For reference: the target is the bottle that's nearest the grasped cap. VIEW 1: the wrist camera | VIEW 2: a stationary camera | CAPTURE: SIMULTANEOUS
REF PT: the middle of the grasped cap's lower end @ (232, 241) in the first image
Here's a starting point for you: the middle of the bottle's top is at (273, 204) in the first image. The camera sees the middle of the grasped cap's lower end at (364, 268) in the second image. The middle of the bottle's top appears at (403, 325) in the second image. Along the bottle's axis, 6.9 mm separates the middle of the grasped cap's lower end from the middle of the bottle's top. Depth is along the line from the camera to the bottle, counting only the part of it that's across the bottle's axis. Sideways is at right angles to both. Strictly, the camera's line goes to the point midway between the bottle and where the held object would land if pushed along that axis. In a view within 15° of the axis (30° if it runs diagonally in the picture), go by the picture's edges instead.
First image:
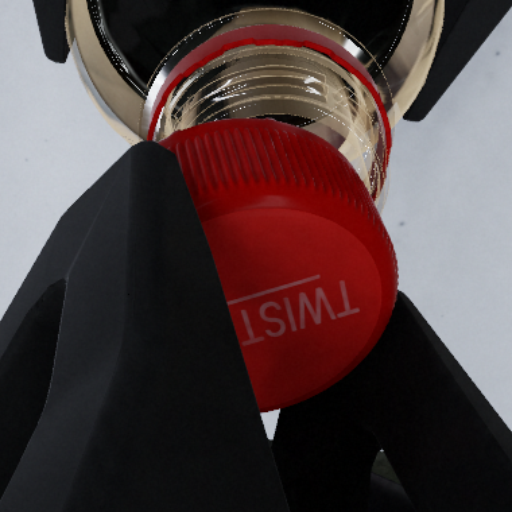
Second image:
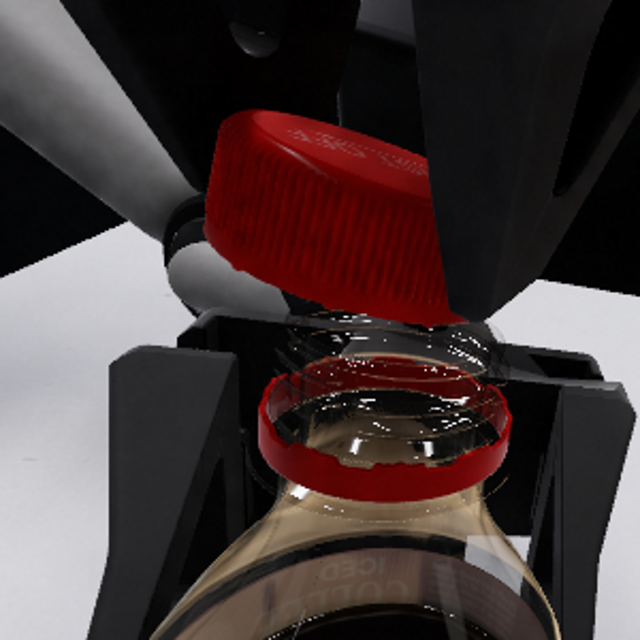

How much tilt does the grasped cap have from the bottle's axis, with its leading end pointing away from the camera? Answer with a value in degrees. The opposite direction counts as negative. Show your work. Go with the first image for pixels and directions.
If it were straight, the grasped cap would be seen about 34° from end-on
It's seen about 37° from end-on
Its tail end leans 37 - 34 = 3° farther from the camera, so its leading end points closer to the camera
So: -3
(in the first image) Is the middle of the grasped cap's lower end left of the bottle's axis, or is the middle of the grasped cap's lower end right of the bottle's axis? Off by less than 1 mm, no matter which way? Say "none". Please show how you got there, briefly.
Leading end at (232, 241), bottle at (273, 204)
Gap along the axis ≈ 6.9 mm
Pushed straight on, it lands at (231, 207)
Its miss has a component of 42.8 px left
Scale that way ≈ 8.92 px/mm
Offset = 42.8 / 8.92 = 4.8 mm
So: Left
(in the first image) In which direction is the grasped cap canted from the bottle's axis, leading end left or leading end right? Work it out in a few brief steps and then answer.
Leading end at (232, 241)
10 mm back along its center line: (248, 301)
If it were straight, that would be at (233, 299)
The difference has a component of 14.9 px right
At about 10.34 px/mm, that's 14.9 / 10.34 = 1.4 mm
Its tail end leans asin(1.4 / 10) = 8° that way, so its leading end points left
So: Left
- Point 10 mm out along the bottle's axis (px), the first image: (279, 255)
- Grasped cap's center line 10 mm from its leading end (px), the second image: (385, 184)
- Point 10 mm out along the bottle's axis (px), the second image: (411, 247)
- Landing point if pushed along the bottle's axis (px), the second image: (360, 323)
